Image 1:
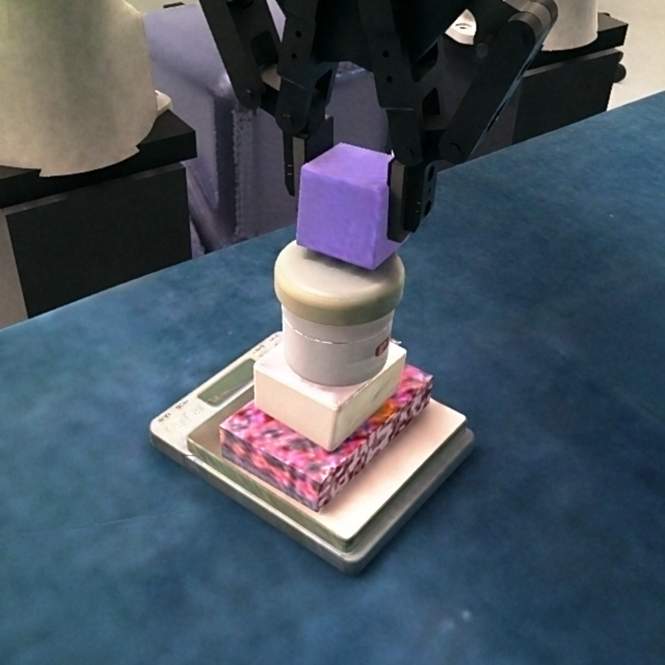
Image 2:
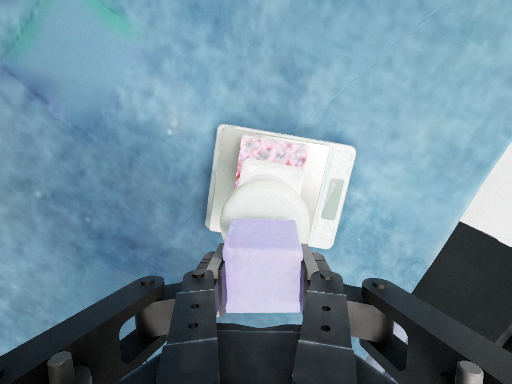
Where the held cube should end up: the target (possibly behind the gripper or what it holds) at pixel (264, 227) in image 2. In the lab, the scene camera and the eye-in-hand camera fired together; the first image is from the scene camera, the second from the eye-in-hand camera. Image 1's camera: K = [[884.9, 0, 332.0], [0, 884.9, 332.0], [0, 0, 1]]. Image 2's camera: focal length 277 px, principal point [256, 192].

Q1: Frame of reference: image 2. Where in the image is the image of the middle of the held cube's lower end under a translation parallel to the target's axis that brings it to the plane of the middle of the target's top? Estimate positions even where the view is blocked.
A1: [263, 243]
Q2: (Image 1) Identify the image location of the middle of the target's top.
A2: [340, 259]
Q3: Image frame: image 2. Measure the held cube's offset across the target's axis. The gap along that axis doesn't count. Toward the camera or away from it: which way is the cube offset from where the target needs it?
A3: Away
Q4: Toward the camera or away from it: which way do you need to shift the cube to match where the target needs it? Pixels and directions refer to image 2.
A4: Toward
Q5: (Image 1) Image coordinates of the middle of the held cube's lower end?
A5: [352, 242]
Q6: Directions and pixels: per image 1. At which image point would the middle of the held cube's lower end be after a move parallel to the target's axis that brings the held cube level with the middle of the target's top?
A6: [351, 248]
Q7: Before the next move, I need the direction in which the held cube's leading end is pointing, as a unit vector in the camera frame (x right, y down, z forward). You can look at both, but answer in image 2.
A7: [0.04, -0.34, 0.94]
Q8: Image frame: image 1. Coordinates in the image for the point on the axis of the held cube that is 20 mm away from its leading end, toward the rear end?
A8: [356, 199]
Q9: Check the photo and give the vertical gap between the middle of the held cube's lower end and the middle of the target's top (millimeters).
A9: 3.1
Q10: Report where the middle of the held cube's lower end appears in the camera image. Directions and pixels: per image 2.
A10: [263, 245]
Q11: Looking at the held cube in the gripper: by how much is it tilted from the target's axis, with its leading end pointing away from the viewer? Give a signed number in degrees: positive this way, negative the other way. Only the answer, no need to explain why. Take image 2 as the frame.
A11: -6
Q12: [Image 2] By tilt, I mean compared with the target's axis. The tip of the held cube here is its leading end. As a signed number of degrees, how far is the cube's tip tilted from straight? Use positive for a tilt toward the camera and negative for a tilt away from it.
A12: +6°
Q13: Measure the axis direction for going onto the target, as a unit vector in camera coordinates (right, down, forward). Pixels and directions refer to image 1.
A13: [-0.04, 0.79, 0.62]
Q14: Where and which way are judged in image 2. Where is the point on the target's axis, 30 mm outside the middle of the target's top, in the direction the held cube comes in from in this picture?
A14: [263, 249]
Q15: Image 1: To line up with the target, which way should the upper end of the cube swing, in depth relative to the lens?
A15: Toward the lens
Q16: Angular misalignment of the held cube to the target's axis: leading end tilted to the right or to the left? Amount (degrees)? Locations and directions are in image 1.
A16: 3° left
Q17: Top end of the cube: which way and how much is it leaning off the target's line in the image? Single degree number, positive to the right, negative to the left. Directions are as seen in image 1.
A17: 3°
